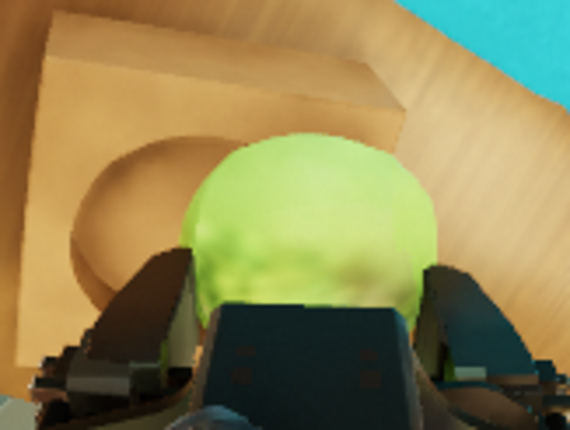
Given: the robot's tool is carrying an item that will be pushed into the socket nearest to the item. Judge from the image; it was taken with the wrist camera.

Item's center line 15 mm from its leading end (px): (310, 287)
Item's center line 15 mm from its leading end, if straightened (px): (326, 286)

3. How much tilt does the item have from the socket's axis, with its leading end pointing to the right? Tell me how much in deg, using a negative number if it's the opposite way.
14

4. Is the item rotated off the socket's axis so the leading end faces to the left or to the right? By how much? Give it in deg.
14° right
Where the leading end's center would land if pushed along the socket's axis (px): (297, 218)
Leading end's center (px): (310, 250)
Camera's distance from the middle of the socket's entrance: 20.9 cm

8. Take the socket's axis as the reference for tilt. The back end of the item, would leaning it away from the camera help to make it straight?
Yes

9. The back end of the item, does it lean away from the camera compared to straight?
No
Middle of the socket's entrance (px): (194, 250)
